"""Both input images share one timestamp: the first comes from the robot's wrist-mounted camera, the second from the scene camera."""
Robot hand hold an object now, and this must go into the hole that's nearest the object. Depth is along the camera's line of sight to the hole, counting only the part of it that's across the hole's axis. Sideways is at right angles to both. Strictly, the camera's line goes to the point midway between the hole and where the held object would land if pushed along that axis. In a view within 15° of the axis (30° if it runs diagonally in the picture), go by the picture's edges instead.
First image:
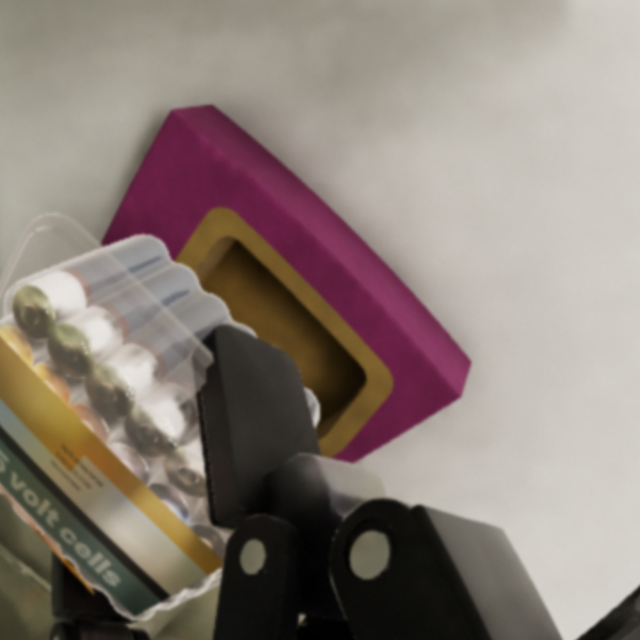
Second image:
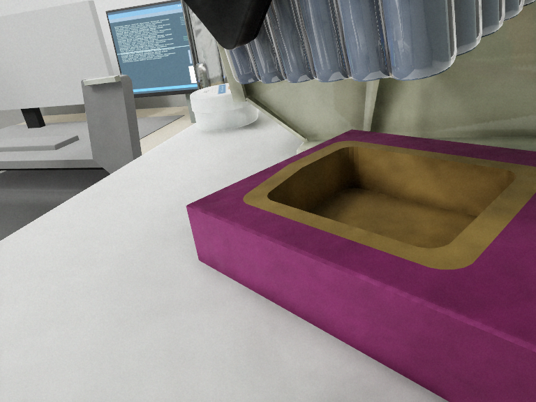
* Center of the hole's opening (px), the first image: (254, 360)
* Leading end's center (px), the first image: (180, 390)
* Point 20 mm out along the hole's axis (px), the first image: (223, 389)
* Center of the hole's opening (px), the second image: (379, 183)
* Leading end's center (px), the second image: (367, 44)
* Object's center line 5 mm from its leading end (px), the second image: (364, 24)
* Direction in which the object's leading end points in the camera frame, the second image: [0.28, 0.83, 0.49]
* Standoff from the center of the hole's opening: 47 mm
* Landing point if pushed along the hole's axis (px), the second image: (371, 206)
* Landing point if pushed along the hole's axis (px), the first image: (266, 316)
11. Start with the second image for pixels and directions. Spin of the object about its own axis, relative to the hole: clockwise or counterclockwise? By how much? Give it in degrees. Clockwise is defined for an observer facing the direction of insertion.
Clockwise, 1°
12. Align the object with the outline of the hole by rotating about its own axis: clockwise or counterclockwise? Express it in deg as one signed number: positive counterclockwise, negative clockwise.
+1
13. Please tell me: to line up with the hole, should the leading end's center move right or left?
Right
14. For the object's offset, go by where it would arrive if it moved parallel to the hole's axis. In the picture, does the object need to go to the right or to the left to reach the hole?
It needs to go to the right.
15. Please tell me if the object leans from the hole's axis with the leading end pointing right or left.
Right
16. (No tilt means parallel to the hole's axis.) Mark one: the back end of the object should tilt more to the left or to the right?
right
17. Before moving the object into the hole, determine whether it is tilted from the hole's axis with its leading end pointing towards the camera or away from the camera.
Away
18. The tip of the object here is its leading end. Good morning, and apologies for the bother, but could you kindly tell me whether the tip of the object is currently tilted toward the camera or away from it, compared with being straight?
Away
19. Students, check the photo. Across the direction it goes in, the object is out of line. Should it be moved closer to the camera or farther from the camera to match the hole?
Farther
